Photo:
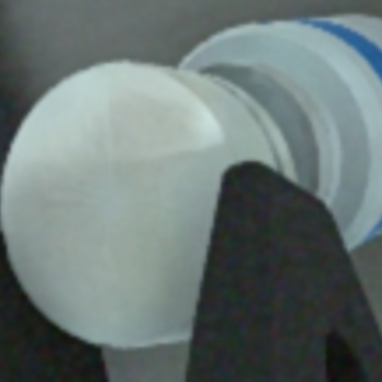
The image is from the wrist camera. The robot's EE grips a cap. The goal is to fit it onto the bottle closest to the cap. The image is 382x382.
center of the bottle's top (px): (228, 162)
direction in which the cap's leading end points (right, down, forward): [0.50, 0.03, 0.87]
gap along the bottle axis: 8.6 mm
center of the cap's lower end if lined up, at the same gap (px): (189, 173)
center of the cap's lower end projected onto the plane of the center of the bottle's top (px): (213, 192)

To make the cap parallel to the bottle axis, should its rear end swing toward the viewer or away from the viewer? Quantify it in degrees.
away, 3.2°

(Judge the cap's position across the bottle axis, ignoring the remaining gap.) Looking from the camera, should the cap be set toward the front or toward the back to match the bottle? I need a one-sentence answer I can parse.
It should be set toward the front.

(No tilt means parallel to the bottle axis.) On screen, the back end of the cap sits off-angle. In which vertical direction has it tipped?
Up
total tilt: 9.8°
